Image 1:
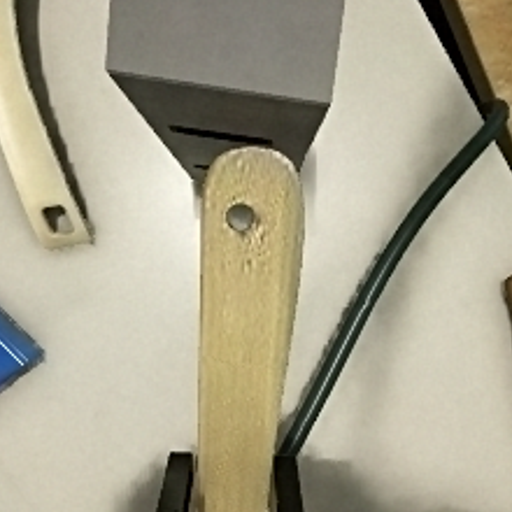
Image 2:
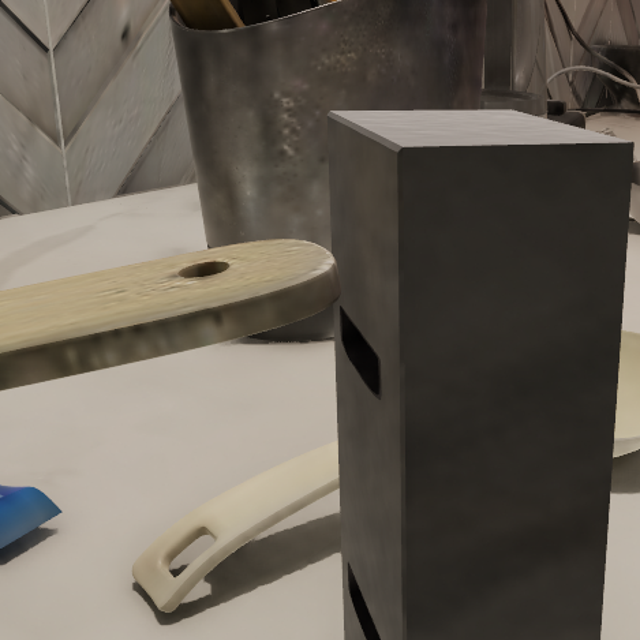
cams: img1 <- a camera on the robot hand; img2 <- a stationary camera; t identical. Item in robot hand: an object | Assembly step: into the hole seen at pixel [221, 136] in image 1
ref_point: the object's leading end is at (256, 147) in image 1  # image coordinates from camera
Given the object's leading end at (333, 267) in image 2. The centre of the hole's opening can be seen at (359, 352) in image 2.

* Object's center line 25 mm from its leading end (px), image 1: (251, 243)
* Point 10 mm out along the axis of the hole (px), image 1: (217, 170)
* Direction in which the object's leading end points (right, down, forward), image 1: [0.07, -0.96, -0.28]
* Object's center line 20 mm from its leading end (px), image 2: (198, 298)
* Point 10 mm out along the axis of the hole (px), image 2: (299, 358)
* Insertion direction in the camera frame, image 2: [0.92, -0.09, 0.37]
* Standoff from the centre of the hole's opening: 0.60 cm
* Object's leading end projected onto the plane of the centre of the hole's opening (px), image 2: (372, 264)
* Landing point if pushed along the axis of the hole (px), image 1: (259, 123)

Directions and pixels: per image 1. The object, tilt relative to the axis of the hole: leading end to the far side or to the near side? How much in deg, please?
8° to the near side

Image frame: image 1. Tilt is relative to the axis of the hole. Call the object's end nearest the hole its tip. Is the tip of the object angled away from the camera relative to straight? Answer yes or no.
no

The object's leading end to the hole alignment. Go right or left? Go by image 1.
Left

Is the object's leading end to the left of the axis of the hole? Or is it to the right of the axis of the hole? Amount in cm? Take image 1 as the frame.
1.00 cm right

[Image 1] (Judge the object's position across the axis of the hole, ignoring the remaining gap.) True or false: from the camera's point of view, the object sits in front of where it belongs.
True

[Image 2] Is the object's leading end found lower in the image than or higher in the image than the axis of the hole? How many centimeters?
1.39 cm higher

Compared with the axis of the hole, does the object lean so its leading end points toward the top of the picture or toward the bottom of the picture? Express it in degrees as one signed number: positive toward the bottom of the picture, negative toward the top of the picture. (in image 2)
-9

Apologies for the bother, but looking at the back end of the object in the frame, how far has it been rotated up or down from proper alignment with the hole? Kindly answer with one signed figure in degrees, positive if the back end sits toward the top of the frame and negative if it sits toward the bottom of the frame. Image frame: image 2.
-9°
